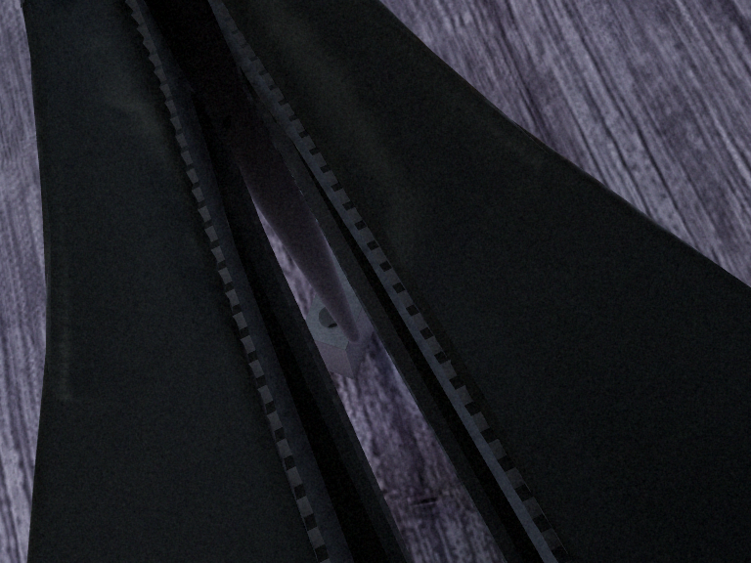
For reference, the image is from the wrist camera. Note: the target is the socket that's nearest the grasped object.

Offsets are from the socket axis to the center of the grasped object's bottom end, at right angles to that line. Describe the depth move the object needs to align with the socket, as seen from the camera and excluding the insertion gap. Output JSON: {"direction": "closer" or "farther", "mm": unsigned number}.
{"direction": "farther", "mm": 9.2}

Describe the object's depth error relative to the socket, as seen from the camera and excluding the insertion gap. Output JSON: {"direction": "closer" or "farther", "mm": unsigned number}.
{"direction": "closer", "mm": 9.2}

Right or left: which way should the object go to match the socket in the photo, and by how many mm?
Left, 5.2 mm

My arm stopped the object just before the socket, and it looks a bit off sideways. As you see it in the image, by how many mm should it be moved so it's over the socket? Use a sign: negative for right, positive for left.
+5.2 mm

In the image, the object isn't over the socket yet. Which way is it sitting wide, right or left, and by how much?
Right, 5.2 mm

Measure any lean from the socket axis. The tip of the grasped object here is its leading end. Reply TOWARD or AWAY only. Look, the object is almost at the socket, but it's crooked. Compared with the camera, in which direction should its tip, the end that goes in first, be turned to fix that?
TOWARD
